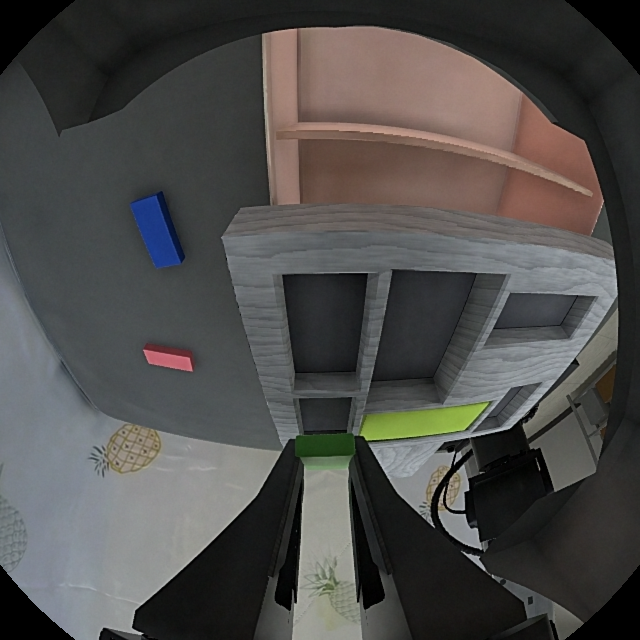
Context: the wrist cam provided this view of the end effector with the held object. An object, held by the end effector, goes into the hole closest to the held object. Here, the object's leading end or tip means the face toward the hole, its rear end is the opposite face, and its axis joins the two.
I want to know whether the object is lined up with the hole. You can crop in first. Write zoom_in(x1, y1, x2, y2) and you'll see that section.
zoom_in(270, 370, 390, 490)
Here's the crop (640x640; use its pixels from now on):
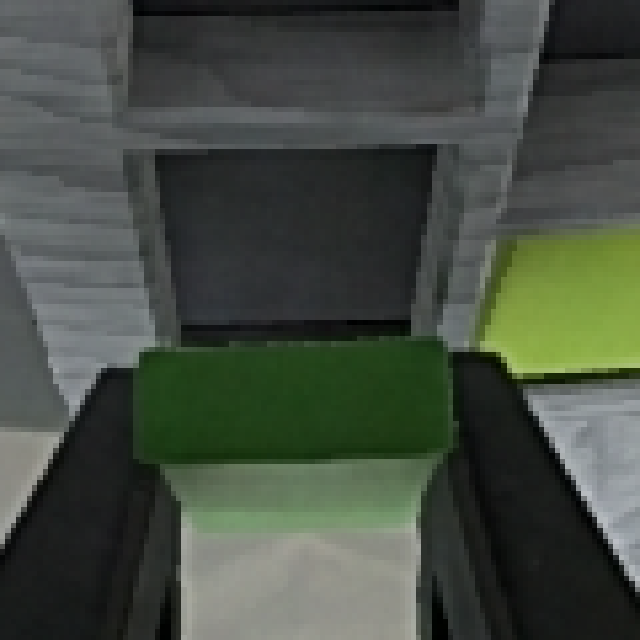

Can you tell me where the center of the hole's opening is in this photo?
[298, 302]

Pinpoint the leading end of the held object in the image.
[297, 405]

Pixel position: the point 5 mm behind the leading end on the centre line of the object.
[299, 470]

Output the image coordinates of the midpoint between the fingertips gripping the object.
[299, 409]

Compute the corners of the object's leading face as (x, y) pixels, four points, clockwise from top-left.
[134, 345], [448, 332], [410, 443], [192, 452]

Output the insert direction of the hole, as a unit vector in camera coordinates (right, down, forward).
[-0.01, -0.68, 0.73]

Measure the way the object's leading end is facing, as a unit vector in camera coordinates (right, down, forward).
[-0.03, -0.80, 0.60]

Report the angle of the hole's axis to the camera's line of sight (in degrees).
65°

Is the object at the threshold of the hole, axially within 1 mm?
no

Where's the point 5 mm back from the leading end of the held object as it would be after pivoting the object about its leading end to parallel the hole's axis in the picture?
[298, 467]

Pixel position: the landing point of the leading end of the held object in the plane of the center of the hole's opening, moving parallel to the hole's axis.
[294, 301]

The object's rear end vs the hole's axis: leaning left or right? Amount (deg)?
right, 1°

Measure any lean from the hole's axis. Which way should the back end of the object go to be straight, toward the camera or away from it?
Toward the camera, by 10°.

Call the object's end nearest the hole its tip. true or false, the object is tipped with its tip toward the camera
true
